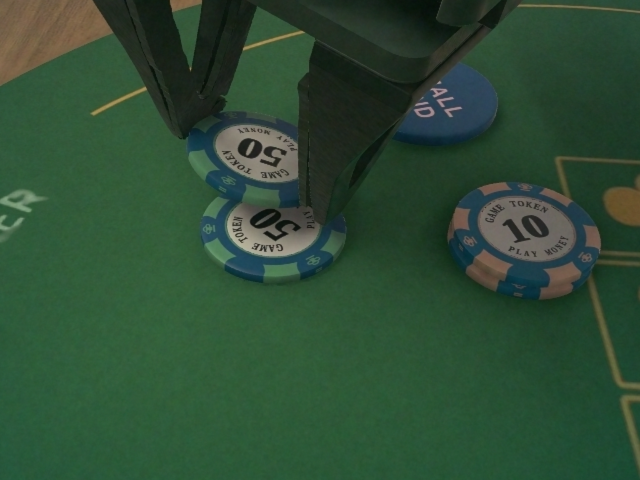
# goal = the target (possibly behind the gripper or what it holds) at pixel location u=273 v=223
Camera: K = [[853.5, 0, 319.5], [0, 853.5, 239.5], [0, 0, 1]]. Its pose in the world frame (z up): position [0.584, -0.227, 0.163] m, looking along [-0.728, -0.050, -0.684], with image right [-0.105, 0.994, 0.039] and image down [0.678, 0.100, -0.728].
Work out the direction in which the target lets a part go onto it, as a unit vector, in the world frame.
[0.00, 0.00, -1.00]
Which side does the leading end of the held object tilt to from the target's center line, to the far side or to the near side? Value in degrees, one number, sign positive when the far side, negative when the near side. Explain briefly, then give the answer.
If it were straight, the held object would be seen about 52° from end-on
It's seen about 55° from end-on
Its back end leans 55 - 52 = 3° to the far side, so its leading end points to the near side
=> -3
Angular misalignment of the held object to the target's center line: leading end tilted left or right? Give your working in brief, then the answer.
Leading end at (258, 161)
10 mm back along its center line: (267, 131)
If it were straight, that would be at (258, 131)
The difference has a component of 9.1 px right
At about 3.81 px/mm, that's 9.1 / 3.81 = 2.4 mm
Its back end leans asin(2.4 / 10) = 14° that way, so its leading end points left
=> Left
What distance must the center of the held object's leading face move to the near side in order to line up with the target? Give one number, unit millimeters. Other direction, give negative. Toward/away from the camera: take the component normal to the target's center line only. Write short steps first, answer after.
Leading end at (258, 161), target at (273, 223)
Gap along the axis ≈ 12.8 mm
Pushed straight on, it lands at (259, 197)
Its miss has a component of 26.0 px to the far side
Scale that way ≈ 2.39 px/mm
Offset = 26.0 / 2.39 = 10.9 mm
=> 10.9
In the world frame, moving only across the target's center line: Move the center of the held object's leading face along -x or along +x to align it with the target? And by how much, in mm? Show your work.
Move right ≈ 3.8 mm, along [-0.15, 0.99, 0.00]
Move to the far side ≈ -10.9 mm, along [-0.99, -0.15, 0.00]
x: 3.8 × -0.15 + -10.9 × -0.99 = 10.2 mm
=> +x, 10.2 mm
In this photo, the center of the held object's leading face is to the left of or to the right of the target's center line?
Left
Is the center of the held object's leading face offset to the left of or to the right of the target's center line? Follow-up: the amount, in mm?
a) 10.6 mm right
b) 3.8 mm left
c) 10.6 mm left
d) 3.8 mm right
b
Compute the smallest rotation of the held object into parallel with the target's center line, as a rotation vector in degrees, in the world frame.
[13, 4, 0]
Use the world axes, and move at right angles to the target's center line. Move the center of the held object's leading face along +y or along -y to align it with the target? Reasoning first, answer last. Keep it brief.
Move right ≈ 3.8 mm, along [-0.15, 0.99, 0.00]
Move to the far side ≈ -10.9 mm, along [-0.99, -0.15, 0.00]
y: 3.8 × 0.99 + -10.9 × -0.15 = 5.4 mm
=> +y
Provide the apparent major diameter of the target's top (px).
146 px
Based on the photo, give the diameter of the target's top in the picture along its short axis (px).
98 px
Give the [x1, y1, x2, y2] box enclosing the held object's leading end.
[185, 118, 329, 209]
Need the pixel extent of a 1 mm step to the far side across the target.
2.5
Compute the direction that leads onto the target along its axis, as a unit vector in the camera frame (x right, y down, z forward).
[-0.04, 0.73, 0.68]
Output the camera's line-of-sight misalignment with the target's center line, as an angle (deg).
48 degrees
